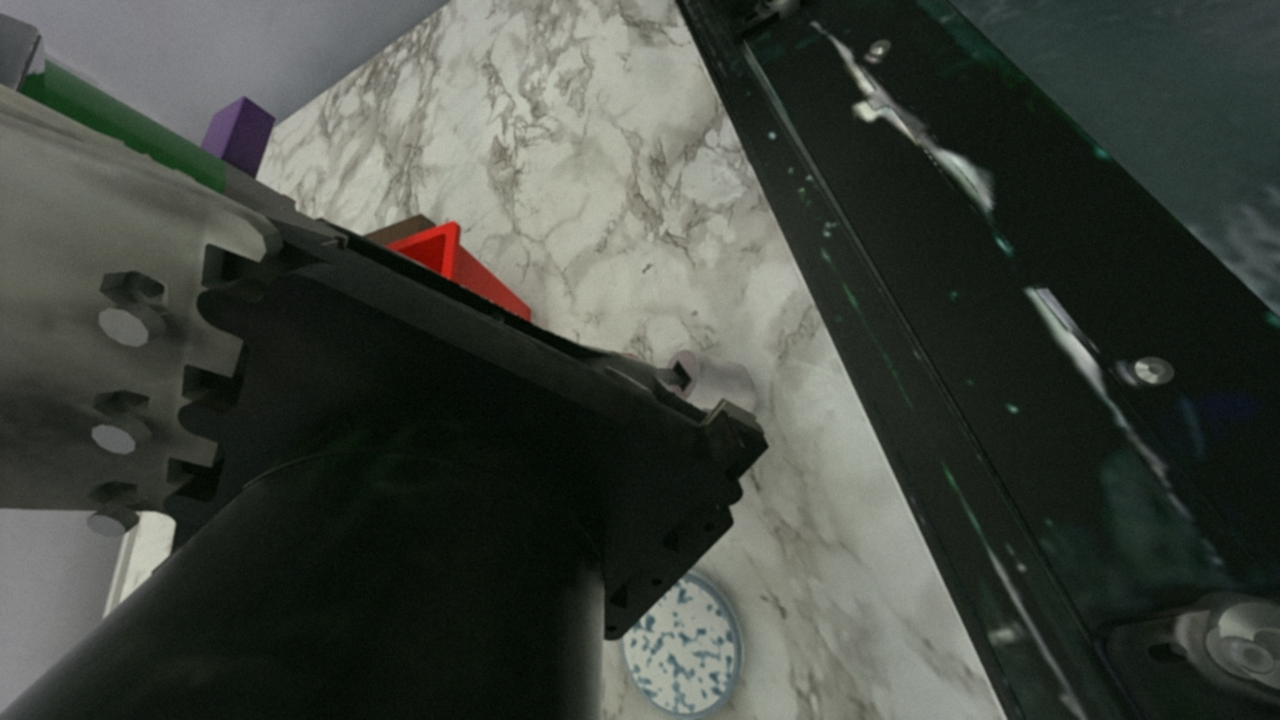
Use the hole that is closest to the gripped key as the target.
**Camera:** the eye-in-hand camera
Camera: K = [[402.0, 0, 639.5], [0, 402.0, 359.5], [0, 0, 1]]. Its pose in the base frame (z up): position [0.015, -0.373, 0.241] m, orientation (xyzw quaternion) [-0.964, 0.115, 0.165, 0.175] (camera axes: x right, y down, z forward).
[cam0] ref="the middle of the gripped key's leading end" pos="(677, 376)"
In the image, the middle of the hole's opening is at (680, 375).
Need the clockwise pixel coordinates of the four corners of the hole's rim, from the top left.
(678, 361), (690, 378), (682, 390), (671, 372)

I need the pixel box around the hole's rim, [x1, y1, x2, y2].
[671, 361, 690, 390]

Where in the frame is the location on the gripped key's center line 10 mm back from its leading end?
(667, 376)

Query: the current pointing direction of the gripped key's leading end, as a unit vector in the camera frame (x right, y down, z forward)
[0.59, 0.03, 0.81]

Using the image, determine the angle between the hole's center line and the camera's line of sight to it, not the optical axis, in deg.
51

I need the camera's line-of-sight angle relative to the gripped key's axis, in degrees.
30

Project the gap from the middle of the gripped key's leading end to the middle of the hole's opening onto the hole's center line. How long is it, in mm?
1.5 mm

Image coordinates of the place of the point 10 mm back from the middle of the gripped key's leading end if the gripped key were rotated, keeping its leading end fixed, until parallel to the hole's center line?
(662, 373)

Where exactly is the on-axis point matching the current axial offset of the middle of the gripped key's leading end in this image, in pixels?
(678, 375)

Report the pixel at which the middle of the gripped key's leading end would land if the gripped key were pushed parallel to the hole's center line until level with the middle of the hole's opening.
(679, 377)

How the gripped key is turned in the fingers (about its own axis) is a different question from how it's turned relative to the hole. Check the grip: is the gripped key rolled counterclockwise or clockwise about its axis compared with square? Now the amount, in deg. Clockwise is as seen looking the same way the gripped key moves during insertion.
0 degrees

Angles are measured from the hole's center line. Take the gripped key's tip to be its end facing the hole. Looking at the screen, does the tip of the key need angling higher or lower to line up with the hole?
Lower

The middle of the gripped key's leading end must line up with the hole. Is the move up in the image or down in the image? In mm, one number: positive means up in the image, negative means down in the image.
+0.8

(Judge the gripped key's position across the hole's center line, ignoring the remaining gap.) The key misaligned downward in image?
Yes

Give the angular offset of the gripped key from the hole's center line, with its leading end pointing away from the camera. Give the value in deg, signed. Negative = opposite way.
+22

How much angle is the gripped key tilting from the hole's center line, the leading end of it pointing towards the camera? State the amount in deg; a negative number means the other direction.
-22

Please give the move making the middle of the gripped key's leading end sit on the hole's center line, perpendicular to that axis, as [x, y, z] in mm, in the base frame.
[0.5, 0.6, 0.3]

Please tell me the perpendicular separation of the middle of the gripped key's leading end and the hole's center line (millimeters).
0.8
